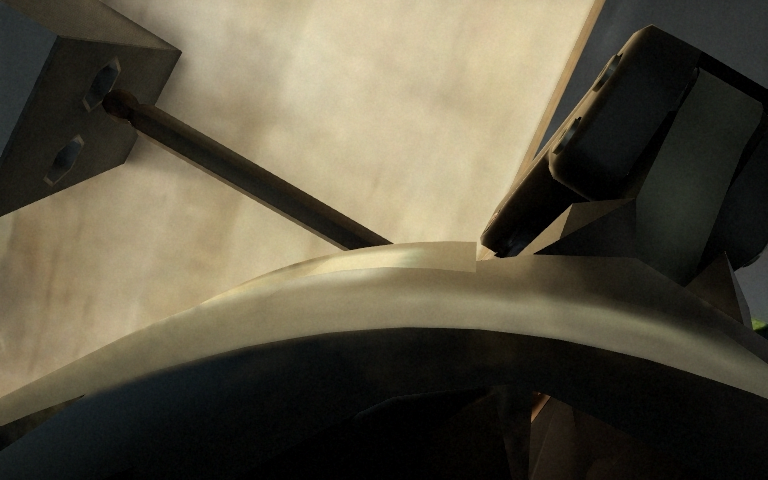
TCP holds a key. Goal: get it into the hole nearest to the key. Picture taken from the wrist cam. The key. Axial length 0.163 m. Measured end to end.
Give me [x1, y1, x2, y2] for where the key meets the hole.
[70, 40, 240, 210]
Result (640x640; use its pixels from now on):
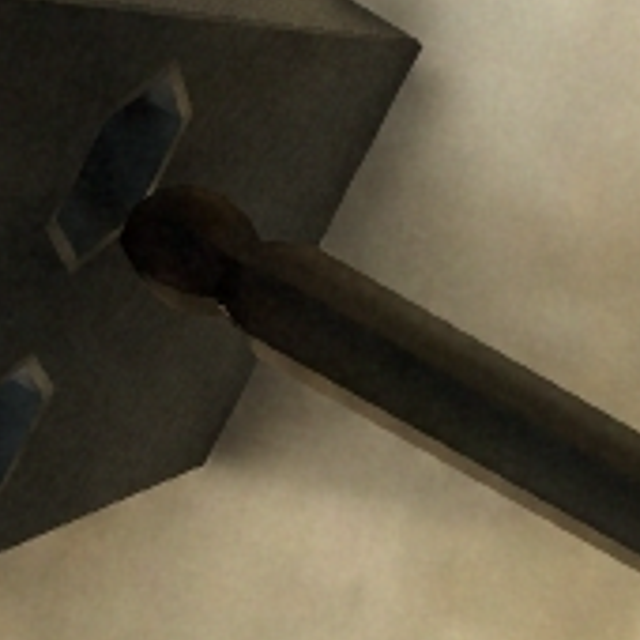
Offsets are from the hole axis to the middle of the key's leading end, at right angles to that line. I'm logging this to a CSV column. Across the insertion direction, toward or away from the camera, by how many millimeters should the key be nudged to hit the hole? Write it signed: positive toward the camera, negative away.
3.2
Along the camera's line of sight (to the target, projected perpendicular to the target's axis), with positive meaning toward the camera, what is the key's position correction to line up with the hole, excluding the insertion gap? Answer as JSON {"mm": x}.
{"mm": 3.2}
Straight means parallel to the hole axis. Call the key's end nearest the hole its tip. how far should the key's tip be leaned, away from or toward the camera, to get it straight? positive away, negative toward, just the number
-4°
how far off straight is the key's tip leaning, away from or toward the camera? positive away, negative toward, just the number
+4°
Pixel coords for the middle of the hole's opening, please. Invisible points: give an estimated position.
[122, 168]
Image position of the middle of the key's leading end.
[144, 221]
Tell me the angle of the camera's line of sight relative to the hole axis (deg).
73
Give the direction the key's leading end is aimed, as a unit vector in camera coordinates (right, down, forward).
[-0.85, -0.50, -0.15]
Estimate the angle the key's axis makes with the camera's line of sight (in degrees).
70
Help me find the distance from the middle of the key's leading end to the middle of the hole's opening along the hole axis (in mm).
2.0
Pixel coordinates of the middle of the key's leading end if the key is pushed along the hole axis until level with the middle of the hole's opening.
[117, 205]
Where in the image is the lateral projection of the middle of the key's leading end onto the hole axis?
[149, 184]
